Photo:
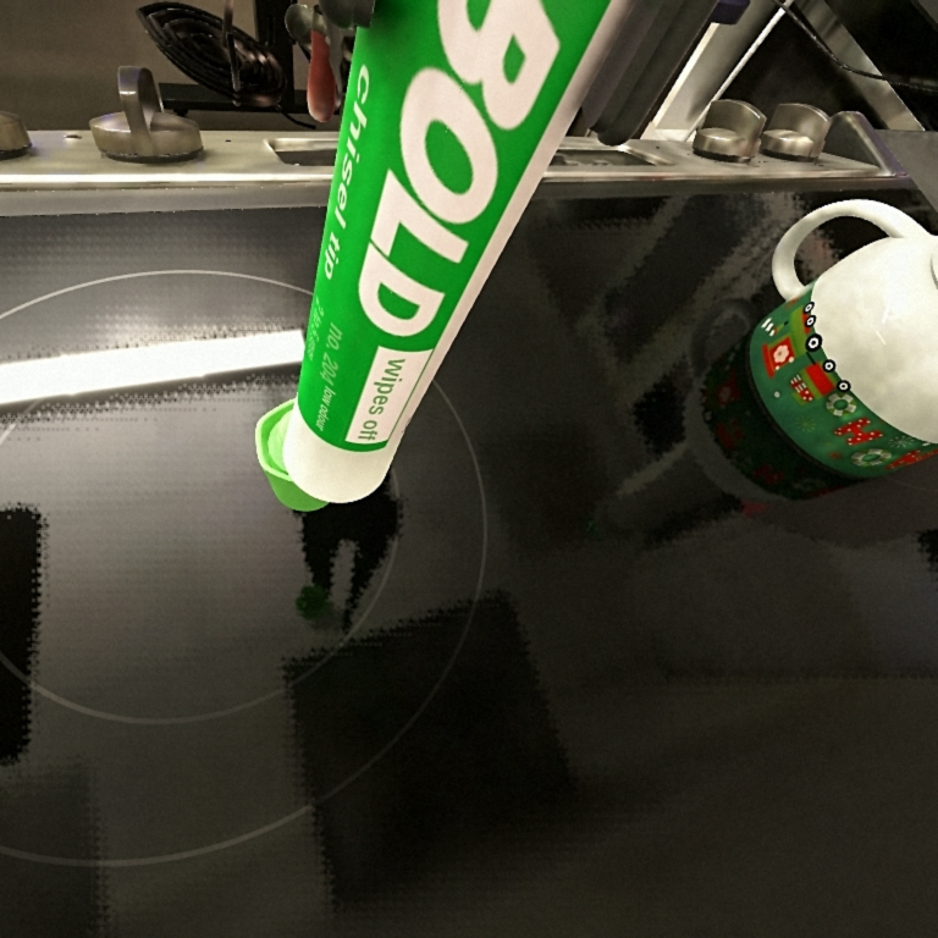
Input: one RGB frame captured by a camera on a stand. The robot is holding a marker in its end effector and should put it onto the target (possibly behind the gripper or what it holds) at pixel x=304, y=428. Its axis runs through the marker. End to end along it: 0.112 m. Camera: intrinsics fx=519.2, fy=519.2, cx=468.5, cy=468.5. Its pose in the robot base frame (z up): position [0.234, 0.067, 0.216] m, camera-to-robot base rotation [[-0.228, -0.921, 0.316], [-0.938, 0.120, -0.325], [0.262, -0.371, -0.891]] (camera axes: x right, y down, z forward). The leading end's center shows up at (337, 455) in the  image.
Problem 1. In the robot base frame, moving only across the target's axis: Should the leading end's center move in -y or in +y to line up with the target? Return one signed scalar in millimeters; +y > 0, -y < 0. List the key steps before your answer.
Move right ≈ -6.0 mm, along [-0.15, -0.99, 0.00]
Move away from the camera ≈ 6.6 mm, along [0.99, -0.15, 0.00]
y: -6.0 × -0.99 + 6.6 × -0.15 = 4.9 mm
So: 4.9

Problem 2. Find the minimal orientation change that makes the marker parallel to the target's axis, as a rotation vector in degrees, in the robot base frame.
[-7, -2, 0]

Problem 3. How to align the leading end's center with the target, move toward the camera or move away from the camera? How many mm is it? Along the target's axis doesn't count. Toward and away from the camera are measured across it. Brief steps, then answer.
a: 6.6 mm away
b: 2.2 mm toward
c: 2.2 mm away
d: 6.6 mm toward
Leading end at (337, 455), target at (304, 428)
Gap along the axis ≈ 2.9 mm
Pushed straight on, it lands at (336, 461)
Its miss has a component of 31.8 px toward the camera
Scale that way ≈ 4.8 px/mm
Offset = 31.8 / 4.8 = 6.6 mm
So: a

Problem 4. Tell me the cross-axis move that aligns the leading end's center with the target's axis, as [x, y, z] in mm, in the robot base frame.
[7.4, 5.0, 0.0]

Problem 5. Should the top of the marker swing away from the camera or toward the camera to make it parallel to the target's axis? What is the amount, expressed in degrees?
toward, 3 deg

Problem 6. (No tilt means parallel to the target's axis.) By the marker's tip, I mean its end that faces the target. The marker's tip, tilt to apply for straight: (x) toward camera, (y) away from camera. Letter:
y

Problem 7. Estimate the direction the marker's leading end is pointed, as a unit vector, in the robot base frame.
[-0.04, 0.12, -0.99]
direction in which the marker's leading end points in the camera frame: [-0.36, 0.42, 0.83]
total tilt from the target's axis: 7 deg
